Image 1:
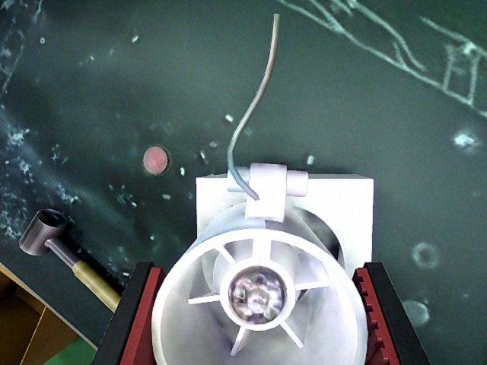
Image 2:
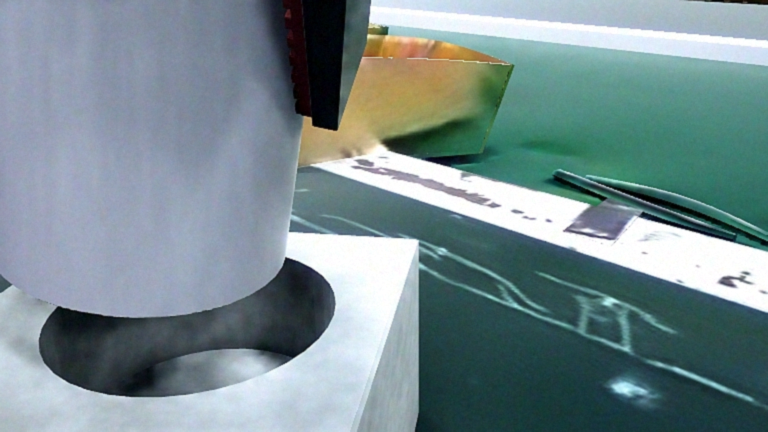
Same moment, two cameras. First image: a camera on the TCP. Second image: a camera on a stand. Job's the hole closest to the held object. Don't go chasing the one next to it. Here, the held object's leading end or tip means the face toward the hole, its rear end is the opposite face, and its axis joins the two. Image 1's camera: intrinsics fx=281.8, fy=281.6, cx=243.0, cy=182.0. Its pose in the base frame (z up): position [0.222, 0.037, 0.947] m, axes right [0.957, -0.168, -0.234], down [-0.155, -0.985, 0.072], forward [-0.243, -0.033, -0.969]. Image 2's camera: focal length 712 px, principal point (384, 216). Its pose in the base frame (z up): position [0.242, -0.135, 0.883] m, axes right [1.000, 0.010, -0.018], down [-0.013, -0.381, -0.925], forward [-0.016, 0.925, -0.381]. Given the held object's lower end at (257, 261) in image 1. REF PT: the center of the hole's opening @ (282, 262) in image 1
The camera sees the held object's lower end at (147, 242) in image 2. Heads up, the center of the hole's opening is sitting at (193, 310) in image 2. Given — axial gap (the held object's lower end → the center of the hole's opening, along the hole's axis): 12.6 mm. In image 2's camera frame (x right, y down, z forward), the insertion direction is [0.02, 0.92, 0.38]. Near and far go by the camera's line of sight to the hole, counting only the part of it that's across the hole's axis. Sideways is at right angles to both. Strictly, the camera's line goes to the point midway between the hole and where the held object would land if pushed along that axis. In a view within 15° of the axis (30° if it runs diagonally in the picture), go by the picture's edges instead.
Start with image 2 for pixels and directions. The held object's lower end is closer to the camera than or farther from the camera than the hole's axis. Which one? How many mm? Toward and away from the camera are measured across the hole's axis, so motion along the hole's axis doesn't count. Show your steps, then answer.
Image 2: leading end at (147, 242), hole at (193, 310)
Image 1: leading end at (257, 261), hole at (282, 262)
Let g be the gap along the axis, d the offset away from image 2's camera, and s the offset to the right in image 2
s ≈ -6.9 mm
In image 2 it looks 15.0 mm out along the axis: 0.88 g + 0.48 d + 0.01 s = 15.0
In image 1 it looks 3.3 mm out along the axis: 0.35 g - 0.67 d - 0.65 s = 3.3
Solving: g = 12.6 mm, d = 8.3 mm
=> Farther, 8.3 mm

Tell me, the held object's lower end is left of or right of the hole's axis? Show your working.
Leading end at (147, 242), hole at (193, 310)
Gap along the axis ≈ 12.6 mm
Pushed straight in, it lands at (156, 297)
Its miss has a component of 35.2 px left
Scale that way ≈ 5.08 px/mm
Offset = 35.2 / 5.08 = 6.9 mm
=> Left

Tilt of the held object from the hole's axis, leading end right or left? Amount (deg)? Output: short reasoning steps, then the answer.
Leading end at (147, 242)
30 mm back along its center line: (151, 99)
If it were straight, that would be at (124, 96)
The difference has a component of 27.2 px right
At about 5.64 px/mm, that's 27.2 / 5.64 = 4.8 mm
Its rear end leans asin(4.8 / 30) = 9° that way, so its leading end points left
=> Left, 9°

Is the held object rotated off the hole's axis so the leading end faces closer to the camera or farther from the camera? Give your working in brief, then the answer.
If it were straight, the held object would be seen about 67° from end-on
It's seen about 62° from end-on
Its rear end leans 67 - 62 = 5° closer to the camera, so its leading end points farther from the camera
=> Farther
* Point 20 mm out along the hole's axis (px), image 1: (278, 279)
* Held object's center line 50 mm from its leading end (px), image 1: (257, 325)
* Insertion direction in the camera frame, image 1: [0.23, -0.07, 0.97]
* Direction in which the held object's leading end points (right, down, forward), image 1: [0.05, -0.07, 1.00]
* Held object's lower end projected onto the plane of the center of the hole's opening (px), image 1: (262, 253)

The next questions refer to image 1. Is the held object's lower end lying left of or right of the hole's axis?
Left
